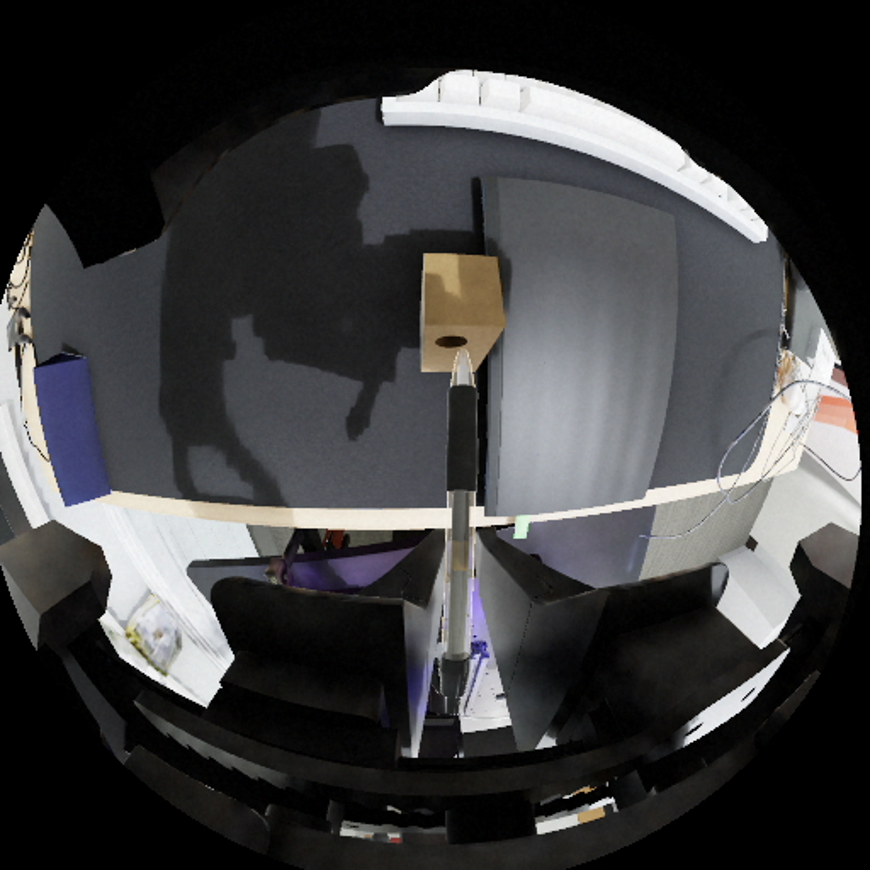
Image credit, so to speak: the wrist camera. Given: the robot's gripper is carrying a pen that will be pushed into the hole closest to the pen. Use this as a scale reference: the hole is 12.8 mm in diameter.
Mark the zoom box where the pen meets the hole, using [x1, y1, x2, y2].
[370, 300, 540, 470]
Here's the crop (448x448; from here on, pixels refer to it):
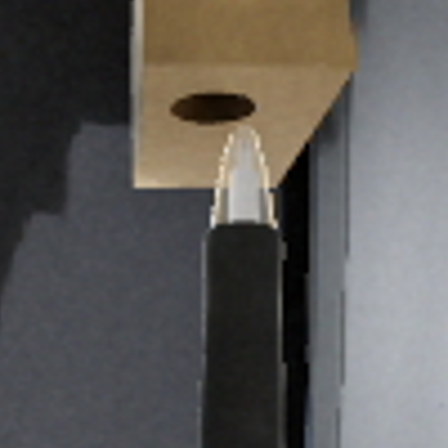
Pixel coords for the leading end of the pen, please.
(243, 132)
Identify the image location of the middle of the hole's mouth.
(213, 108)
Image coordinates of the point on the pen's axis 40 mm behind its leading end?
(242, 392)
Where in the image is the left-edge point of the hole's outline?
(169, 110)
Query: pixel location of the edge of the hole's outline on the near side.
(211, 92)
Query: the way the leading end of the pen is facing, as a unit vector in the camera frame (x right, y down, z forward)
[0.03, -0.97, 0.25]
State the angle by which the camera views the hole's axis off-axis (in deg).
68°
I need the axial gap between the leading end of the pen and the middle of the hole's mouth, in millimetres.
3.1 mm
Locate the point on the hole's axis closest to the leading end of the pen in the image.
(213, 127)
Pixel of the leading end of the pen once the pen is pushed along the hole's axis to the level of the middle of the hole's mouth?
(242, 113)
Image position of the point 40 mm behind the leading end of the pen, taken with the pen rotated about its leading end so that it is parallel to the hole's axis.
(253, 398)
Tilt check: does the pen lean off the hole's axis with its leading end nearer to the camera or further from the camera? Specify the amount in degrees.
Further, 10°
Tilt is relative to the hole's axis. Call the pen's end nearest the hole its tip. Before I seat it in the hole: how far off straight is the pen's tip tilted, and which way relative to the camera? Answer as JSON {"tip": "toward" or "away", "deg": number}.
{"tip": "away", "deg": 10}
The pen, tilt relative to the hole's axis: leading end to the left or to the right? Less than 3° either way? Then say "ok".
ok
